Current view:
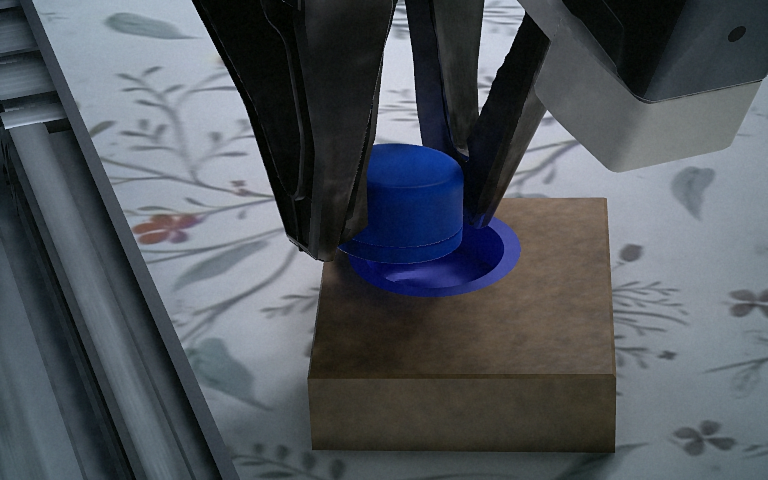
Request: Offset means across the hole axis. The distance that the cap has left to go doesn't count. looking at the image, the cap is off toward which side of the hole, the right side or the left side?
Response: the left side
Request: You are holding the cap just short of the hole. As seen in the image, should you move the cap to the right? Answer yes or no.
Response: Yes
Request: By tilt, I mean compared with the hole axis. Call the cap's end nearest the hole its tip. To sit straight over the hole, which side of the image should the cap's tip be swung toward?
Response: Right
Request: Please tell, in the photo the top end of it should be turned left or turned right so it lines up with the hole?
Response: left
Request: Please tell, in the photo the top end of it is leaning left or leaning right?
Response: right
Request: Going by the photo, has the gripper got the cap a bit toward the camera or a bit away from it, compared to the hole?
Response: A bit toward the camera, 1.6 mm.
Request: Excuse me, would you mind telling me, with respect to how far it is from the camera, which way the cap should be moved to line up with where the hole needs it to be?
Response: Farther from the camera
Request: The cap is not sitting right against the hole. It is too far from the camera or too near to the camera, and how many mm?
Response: Too near to the camera, by 1.6 mm.
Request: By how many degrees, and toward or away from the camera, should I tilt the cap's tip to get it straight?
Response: 7 degrees, away from the camera.
